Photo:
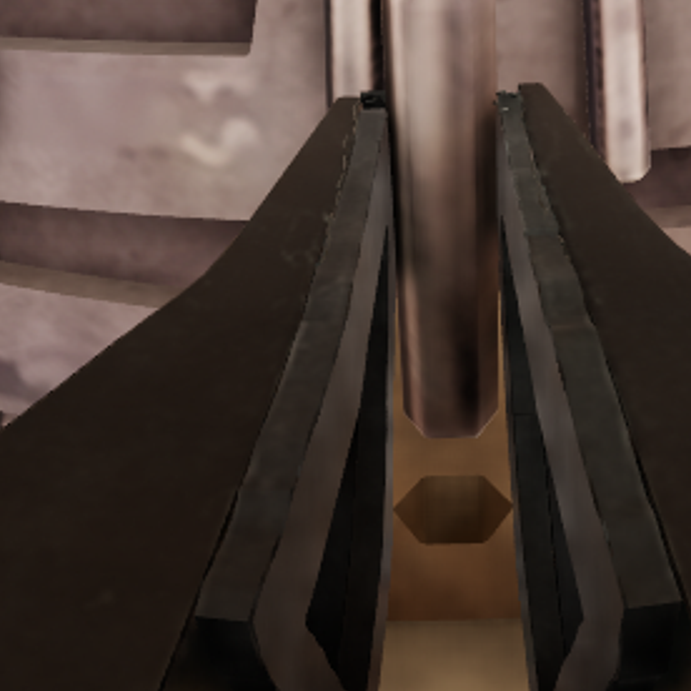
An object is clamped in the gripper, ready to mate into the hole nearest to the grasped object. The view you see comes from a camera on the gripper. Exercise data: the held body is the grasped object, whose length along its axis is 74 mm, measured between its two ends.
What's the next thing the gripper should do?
Tilt the object's tail end 4° to the far side, pivoting on its leading end. Then push it straight in.
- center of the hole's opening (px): (453, 508)
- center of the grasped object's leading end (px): (451, 416)
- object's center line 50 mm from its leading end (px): (439, 30)
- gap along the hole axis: 16.3 mm
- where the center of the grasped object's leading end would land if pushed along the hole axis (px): (453, 510)
